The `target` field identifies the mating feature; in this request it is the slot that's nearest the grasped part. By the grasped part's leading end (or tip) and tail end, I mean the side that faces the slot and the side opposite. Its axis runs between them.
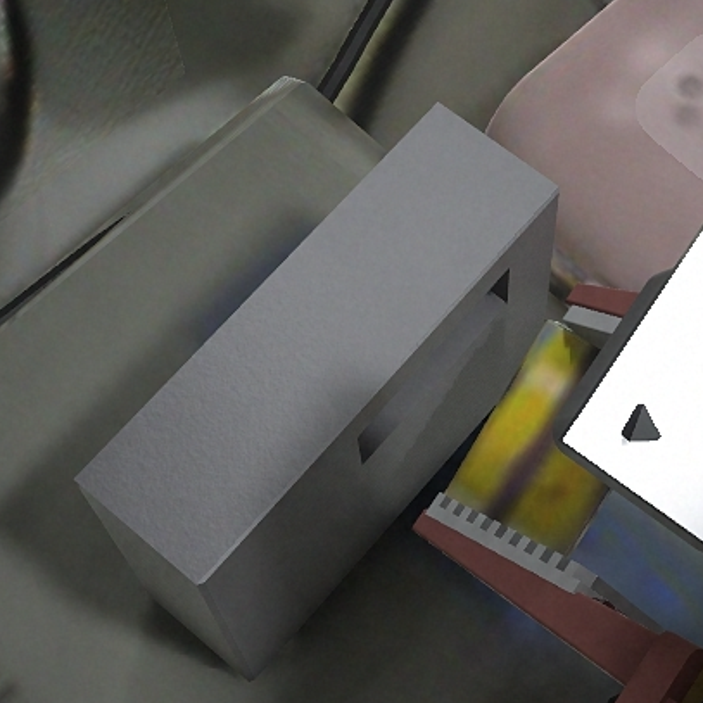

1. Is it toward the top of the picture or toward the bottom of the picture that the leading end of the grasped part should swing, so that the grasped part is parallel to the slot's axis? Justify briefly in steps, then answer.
Leading end at x=497, y=410
10 mm back along its center line: x=549, y=442
If it were straight, that would be at x=545, y=447
The difference has a component of 6.2 px toward the top of the picture
At about 6.19 px/mm, that's 6.2 / 6.19 = 1.0 mm
Its tail end leans asin(1.0 / 10) = 6° that way, so its leading end points toward the bottom of the picture
=> Up
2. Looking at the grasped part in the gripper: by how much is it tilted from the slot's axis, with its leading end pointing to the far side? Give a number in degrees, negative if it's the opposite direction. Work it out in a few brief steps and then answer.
Leading end at x=497, y=410
10 mm back along its center line: x=549, y=442
If it were straight, that would be at x=545, y=447
The difference has a component of 0.9 px to the far side
At about 1.12 px/mm, that's 0.9 / 1.12 = 0.8 mm
Its tail end leans asin(0.8 / 10) = 5° that way, so its leading end points to the near side
=> -5
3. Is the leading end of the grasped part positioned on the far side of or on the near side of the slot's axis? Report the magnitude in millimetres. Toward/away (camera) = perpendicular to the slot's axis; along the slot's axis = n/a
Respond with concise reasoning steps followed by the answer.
Leading end at x=497, y=410, slot at x=435, y=366
Gap along the axis ≈ 12.8 mm
Pushed straight in, it lands at x=437, y=364
Its miss has a component of 0.2 px to the far side
Scale that way ≈ 1.57 px/mm
Offset = 0.2 / 1.57 = 0.1 mm
=> Far side, 0.1 mm
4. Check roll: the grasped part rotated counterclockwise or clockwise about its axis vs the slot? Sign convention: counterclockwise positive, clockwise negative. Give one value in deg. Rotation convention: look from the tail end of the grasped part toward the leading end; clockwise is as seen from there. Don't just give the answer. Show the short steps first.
Across its leading end, its midline runs from x=443, y=501 to x=551, y=319
Matched to the slot, that would run from x=439, y=496 to x=552, y=328
So it's rolled about 24° counterclockwise
=> 24
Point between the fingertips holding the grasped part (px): x=537, y=436
